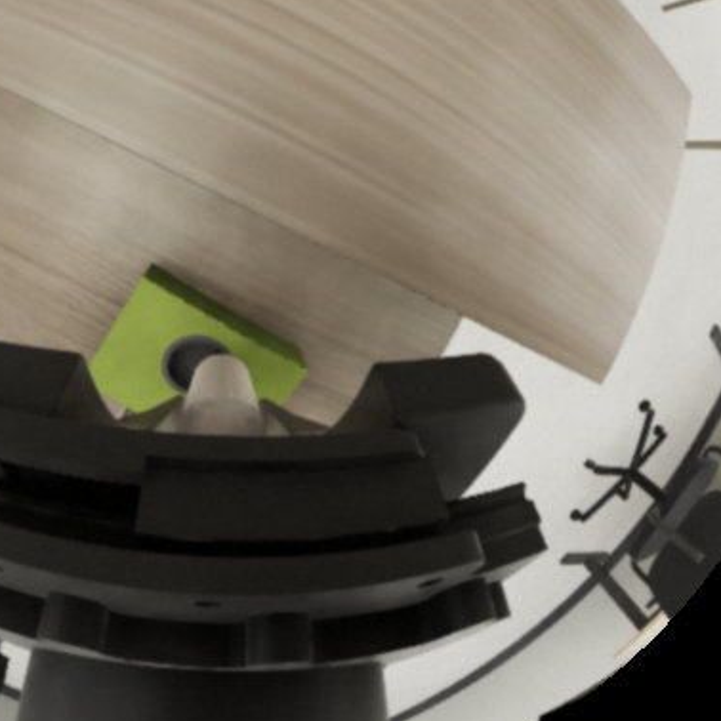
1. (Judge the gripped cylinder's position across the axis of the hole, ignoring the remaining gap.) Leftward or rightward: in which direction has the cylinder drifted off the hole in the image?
Rightward
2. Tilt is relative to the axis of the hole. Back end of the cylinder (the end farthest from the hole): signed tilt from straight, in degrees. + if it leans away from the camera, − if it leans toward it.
-17°
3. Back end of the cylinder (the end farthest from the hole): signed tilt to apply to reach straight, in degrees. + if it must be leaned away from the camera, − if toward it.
17°
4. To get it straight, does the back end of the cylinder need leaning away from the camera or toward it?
Away from the camera
